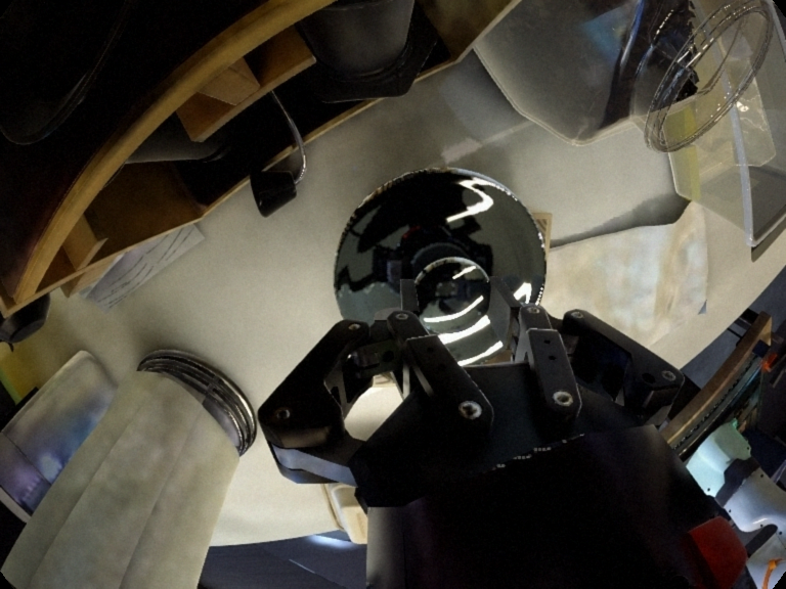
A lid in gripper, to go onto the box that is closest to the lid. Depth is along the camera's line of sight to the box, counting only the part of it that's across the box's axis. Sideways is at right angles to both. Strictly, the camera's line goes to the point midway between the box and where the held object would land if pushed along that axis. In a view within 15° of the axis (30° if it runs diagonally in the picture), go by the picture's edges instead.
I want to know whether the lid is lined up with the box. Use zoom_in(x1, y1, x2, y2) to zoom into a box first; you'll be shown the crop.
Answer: zoom_in(230, 60, 670, 500)
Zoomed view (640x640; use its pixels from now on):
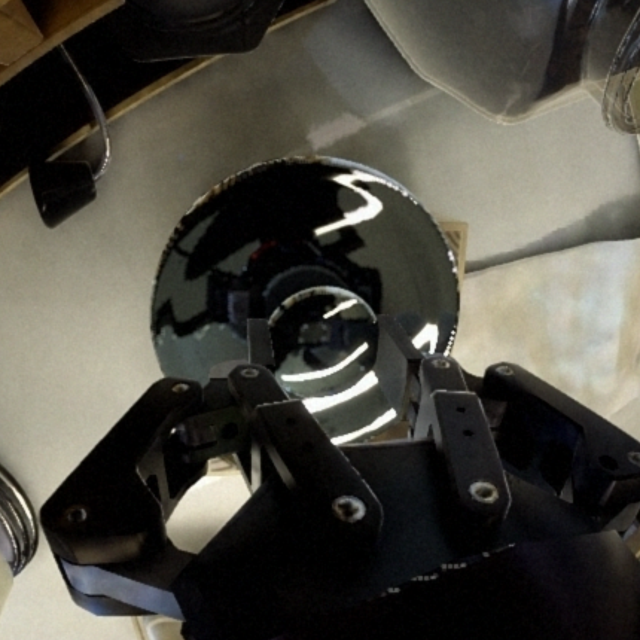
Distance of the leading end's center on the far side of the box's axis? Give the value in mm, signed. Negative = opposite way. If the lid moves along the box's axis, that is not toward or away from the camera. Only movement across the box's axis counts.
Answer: -34.1
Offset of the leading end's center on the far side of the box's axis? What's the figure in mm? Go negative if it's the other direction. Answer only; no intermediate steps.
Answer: -34.1
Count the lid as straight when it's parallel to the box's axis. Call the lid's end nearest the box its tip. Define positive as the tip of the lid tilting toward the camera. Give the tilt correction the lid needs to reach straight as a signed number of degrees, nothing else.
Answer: 2
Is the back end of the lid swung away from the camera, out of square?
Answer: No
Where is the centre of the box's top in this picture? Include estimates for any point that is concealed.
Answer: x=333, y=359
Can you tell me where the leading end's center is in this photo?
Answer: x=306, y=310
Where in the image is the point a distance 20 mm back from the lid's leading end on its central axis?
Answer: x=314, y=326
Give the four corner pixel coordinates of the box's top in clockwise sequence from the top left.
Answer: x=183, y=226, x=469, y=222, x=436, y=456, x=203, y=478
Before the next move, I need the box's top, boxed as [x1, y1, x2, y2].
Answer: [183, 222, 469, 478]
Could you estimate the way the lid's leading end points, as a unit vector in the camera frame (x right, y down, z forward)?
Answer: [-0.01, -0.36, 0.93]
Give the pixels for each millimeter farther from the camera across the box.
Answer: 1.8
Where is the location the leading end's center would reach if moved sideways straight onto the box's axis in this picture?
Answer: x=340, y=372
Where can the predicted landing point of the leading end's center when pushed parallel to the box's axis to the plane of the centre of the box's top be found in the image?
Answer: x=300, y=300
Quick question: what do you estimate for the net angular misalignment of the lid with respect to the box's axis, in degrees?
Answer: 3
